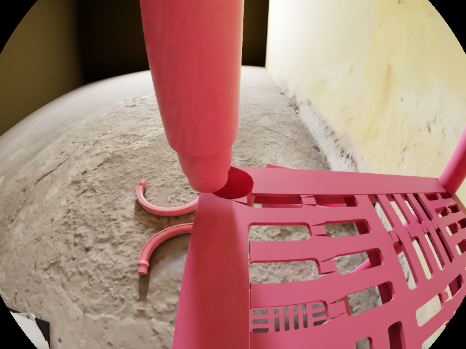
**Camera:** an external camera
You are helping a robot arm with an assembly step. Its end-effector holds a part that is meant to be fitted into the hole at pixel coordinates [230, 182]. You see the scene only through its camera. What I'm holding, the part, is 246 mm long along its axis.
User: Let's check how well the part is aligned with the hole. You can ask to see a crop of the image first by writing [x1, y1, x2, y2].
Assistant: [120, 30, 330, 240]
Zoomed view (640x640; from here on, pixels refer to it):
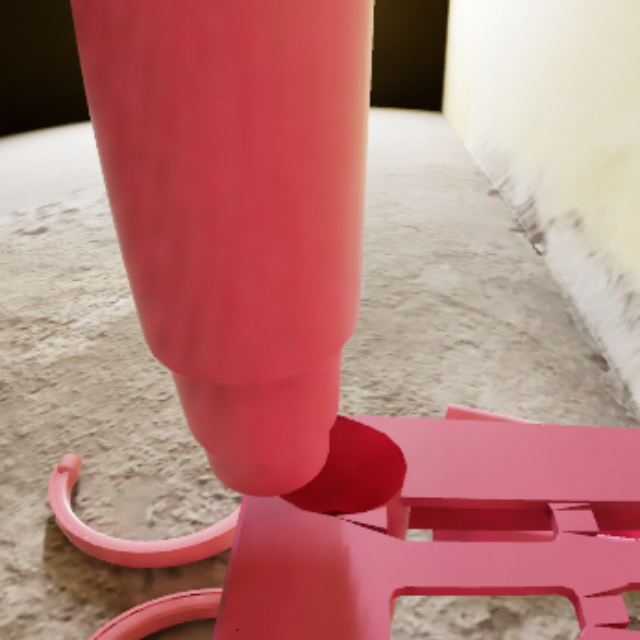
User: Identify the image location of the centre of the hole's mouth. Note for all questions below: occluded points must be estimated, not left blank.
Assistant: [336, 464]
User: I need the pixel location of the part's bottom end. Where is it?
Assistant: [267, 445]
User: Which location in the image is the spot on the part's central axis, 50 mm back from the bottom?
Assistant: [229, 87]
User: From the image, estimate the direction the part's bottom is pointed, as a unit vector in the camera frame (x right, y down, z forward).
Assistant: [-0.02, 0.64, 0.77]
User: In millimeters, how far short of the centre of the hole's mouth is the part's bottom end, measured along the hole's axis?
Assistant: 4.3 mm
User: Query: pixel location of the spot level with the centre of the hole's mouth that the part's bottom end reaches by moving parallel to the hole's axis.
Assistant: [269, 467]
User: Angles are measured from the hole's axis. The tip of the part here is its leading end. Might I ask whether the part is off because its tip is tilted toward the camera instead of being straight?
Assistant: No
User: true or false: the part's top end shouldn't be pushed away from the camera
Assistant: false
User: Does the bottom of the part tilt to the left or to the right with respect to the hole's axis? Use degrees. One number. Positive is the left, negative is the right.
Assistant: -1
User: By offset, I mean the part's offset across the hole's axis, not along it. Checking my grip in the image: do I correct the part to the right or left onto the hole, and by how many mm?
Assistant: Right, 10.1 mm
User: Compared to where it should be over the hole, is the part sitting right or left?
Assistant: left
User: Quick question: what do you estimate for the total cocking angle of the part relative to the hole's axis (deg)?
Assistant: 11 degrees
